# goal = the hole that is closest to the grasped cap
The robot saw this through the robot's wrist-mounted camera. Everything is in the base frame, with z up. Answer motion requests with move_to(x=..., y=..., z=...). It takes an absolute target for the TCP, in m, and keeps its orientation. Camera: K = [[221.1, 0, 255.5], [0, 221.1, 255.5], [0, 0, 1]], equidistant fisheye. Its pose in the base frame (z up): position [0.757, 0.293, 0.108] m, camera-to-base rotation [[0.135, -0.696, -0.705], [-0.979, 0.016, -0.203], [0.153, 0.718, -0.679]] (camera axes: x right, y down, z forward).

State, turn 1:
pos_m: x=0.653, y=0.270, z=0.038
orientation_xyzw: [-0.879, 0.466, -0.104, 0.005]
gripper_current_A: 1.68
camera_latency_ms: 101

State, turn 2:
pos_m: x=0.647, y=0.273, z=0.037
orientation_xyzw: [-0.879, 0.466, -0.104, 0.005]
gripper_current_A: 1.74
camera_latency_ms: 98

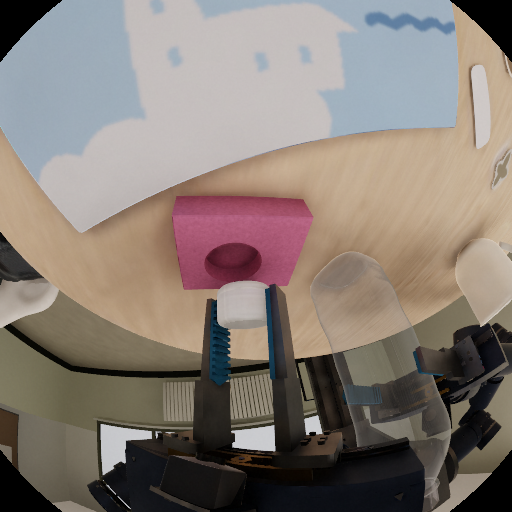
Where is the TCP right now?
x=0.647, y=0.273, z=0.037
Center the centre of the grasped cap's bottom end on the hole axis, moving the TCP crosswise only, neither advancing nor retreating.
move_to(x=0.657, y=0.279, z=0.037)
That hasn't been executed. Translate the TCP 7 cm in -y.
move_to(x=0.647, y=0.203, z=0.037)
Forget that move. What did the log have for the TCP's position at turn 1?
x=0.653, y=0.270, z=0.038
